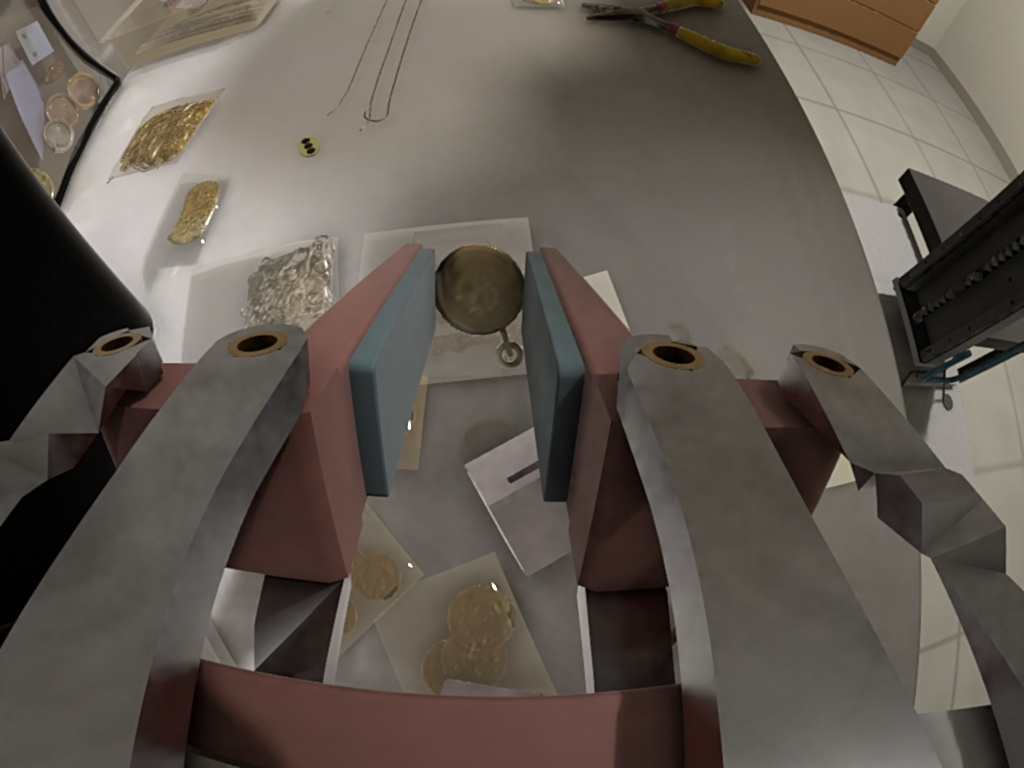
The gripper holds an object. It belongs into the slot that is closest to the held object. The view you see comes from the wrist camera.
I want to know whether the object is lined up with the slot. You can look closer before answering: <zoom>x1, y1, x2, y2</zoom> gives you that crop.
<zoom>370, 210, 710, 550</zoom>
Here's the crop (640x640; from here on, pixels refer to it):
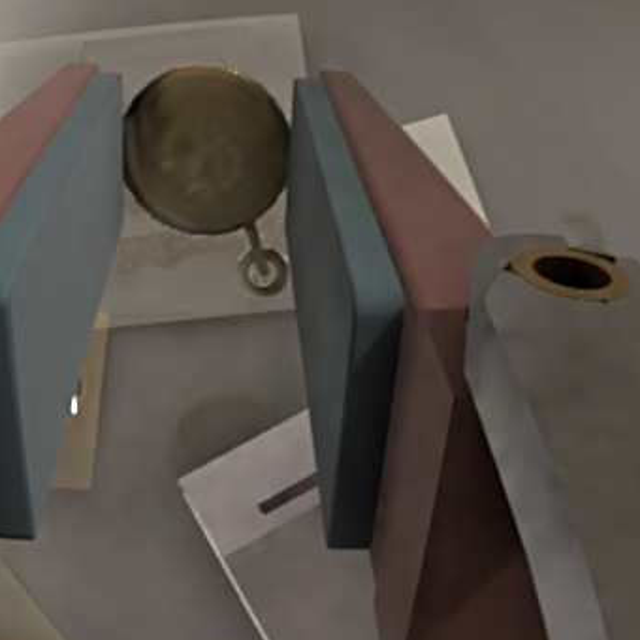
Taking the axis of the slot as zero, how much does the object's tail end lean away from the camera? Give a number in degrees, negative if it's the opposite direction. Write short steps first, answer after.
If it were straight, the object would be seen about 74° from end-on
It's seen about 66° from end-on
Its tail end leans 74 - 66 = 8° towards the camera, so its leading end points away from the camera
So: -8
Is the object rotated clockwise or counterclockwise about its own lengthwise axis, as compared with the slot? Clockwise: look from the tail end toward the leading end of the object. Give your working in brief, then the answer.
Across its leading end, its midline runs from [253, 303] to [292, 287]
Matched to the slot, that would run from [254, 306] to [291, 285]
So it's rolled about 20° clockwise
So: clockwise
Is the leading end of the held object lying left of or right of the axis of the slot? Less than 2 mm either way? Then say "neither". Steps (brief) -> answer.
Leading end at [272, 295], slot at [332, 469]
Gap along the axis ≈ 26.0 mm
Pushed straight in, it lands at [348, 462]
Its miss has a component of 17.9 px right
Scale that way ≈ 7.29 px/mm
Offset = 17.9 / 7.29 = 2.5 mm
So: right
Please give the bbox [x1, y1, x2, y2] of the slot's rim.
[258, 427, 405, 514]
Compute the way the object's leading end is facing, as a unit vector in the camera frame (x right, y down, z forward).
[0.39, 0.81, 0.43]
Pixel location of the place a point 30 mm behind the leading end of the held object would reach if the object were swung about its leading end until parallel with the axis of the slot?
[174, 79]
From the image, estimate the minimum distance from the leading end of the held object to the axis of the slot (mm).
2.5 mm
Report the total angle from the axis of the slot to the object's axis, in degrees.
9°
